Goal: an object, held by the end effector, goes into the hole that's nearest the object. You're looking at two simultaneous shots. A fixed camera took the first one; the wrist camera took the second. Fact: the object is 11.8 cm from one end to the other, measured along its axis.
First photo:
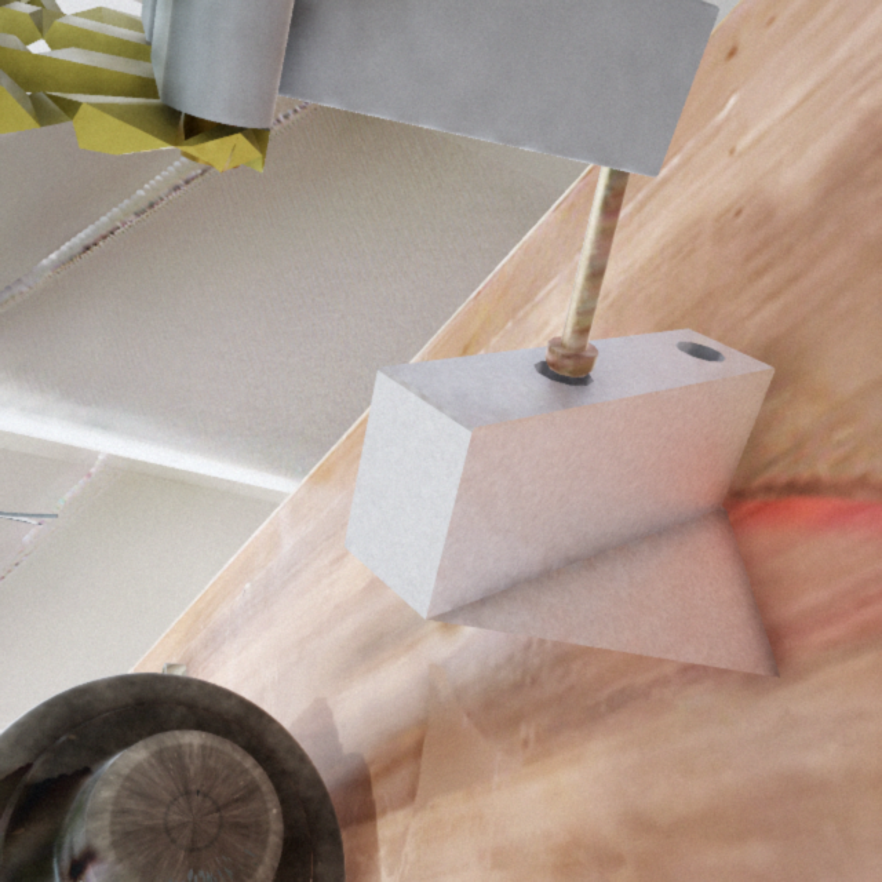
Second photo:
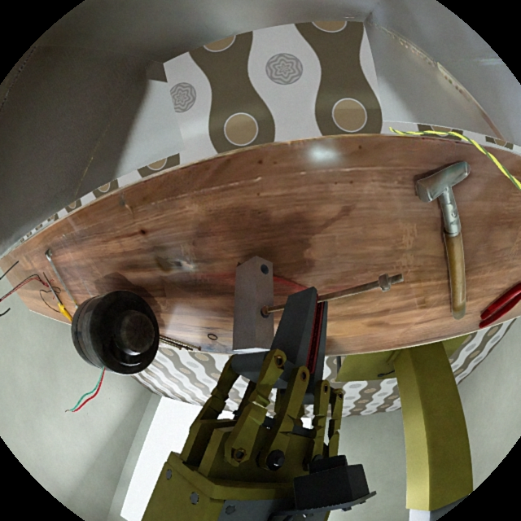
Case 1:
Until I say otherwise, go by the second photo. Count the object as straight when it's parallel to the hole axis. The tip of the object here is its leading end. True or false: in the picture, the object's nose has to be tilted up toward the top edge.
False
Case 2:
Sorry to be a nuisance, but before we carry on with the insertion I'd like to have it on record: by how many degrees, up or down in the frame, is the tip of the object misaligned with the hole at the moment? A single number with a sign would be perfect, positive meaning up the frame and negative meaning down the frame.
+4°
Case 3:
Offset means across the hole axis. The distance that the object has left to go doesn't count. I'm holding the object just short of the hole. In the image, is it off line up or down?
up
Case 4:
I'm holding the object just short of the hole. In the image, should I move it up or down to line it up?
down
